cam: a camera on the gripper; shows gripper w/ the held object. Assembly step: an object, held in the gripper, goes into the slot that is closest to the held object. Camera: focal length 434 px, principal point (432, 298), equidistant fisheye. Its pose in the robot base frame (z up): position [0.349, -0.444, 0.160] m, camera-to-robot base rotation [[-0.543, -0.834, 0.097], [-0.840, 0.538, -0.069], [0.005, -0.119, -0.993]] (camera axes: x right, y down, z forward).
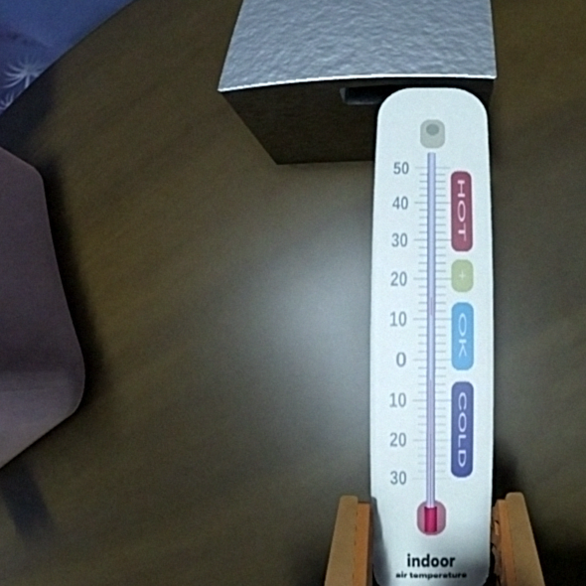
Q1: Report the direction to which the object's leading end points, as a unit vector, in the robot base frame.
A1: [0.84, -0.54, 0.00]

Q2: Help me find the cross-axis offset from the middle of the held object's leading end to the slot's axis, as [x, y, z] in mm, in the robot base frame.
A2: [6.7, 10.2, -3.9]

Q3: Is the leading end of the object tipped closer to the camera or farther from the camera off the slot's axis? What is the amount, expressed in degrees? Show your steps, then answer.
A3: Leading end at (432, 94)
50 mm back along its center line: (432, 257)
If it were straight, that would be at (431, 257)
The difference has a component of 0.0 px closer to the camera
At about 0.84 px/mm, that's 0.0 / 0.84 = 0.0 mm
Its back end leans asin(0.0 / 50) = 0° that way
So: 0 degrees

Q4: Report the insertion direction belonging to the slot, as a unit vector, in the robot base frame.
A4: [0.84, -0.55, 0.00]

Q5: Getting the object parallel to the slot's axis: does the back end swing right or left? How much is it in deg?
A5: 0 degrees

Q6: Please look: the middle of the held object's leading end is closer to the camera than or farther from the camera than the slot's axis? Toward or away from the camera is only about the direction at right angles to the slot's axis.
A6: closer

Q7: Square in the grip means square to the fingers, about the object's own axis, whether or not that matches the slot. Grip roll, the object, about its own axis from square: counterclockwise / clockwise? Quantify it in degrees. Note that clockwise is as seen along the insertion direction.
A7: counterclockwise, 1 degree
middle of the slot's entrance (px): (392, 94)
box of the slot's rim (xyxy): [339, 84, 445, 104]
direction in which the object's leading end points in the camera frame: [0.00, -0.99, 0.12]
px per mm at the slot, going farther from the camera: 1.7
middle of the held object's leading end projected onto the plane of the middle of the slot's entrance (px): (432, 87)
